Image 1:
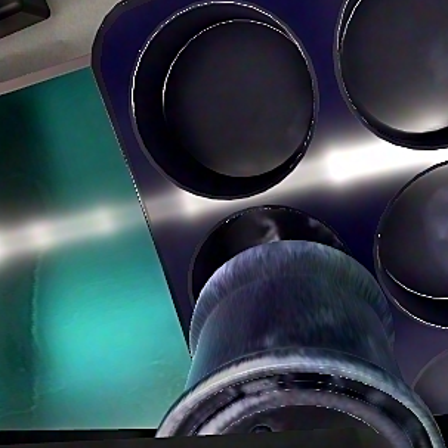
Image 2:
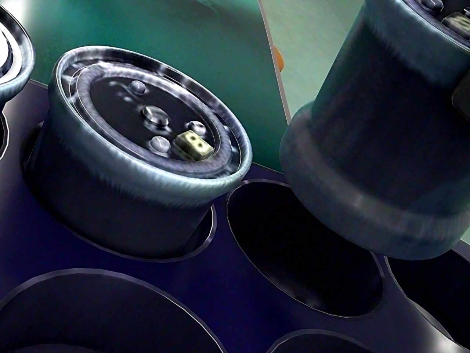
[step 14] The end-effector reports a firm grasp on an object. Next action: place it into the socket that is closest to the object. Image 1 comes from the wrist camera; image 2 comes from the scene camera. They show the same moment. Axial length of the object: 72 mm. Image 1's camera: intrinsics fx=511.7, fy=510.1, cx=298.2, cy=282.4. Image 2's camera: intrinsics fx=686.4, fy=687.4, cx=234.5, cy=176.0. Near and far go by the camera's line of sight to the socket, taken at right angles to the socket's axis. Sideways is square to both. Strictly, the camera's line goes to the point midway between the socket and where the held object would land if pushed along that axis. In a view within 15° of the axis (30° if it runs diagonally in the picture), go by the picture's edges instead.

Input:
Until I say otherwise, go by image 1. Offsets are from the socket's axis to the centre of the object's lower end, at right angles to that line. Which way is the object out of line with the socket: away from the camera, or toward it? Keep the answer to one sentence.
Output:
It is out of line toward the camera.

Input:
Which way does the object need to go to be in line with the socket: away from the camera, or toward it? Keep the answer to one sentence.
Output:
It needs to go away from the camera.

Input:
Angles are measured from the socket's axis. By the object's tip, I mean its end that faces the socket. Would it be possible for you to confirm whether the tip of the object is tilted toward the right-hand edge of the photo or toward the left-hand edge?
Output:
It is tilted toward the left-hand edge.

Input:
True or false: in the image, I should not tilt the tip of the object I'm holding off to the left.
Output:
True

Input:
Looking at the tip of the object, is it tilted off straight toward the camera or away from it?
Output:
Toward

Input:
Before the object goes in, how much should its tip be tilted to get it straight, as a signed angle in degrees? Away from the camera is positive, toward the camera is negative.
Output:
+5°
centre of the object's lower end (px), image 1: (291, 328)
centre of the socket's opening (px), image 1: (272, 288)
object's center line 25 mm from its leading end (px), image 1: (293, 369)
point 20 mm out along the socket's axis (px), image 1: (265, 305)
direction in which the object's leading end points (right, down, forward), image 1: [-0.03, -0.45, 0.89]
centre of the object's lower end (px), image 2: (369, 184)
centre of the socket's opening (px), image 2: (306, 243)
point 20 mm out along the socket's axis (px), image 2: (333, 208)
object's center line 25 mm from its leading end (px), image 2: (404, 131)
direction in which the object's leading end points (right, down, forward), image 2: [-0.35, 0.71, 0.61]
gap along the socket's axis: 41.9 mm
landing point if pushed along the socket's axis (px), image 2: (307, 264)
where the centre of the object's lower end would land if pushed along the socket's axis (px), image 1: (302, 289)

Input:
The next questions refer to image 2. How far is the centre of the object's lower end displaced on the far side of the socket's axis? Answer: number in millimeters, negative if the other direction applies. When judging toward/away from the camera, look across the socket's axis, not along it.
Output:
-12.2

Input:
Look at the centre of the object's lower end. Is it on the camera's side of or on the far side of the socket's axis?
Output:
camera's side
